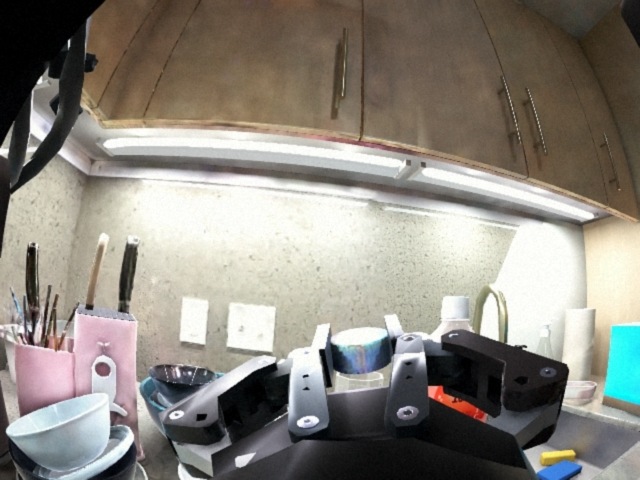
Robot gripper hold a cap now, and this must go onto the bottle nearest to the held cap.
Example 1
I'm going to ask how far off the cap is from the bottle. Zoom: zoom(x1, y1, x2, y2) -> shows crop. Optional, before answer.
zoom(330, 320, 430, 420)
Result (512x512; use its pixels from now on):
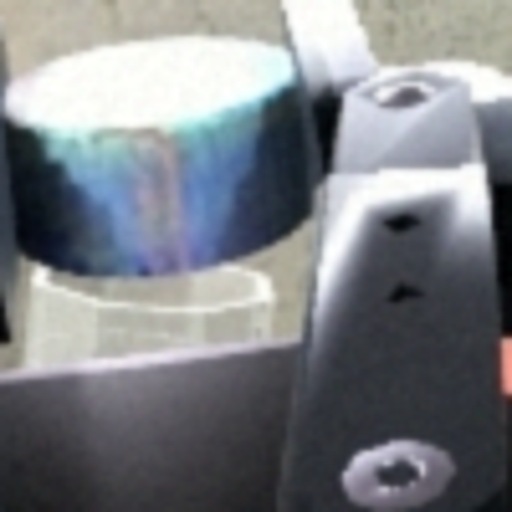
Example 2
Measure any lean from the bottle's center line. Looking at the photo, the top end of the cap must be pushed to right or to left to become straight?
right
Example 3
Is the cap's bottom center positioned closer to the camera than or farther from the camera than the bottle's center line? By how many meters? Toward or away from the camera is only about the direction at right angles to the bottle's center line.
Can't tell exactly from this view: probably between 0.005 m closer and 0.006 m farther. I'd look again from closer, or from another side.
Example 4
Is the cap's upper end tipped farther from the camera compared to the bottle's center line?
No
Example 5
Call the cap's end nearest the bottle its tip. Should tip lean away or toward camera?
toward
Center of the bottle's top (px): (153, 280)
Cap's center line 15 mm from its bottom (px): (147, 87)
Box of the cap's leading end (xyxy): [9, 160, 316, 280]
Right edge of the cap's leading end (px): (317, 198)
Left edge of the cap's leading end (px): (9, 229)
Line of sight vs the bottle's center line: 76 degrees
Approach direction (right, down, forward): [-0.08, 0.98, -0.20]
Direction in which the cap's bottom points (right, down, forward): [0.14, 0.99, -0.04]
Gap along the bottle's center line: 0.008 m
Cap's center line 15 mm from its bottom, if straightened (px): (174, 81)
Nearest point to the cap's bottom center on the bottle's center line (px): (160, 209)
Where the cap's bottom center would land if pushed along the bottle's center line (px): (155, 287)
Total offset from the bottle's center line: 0.003 m
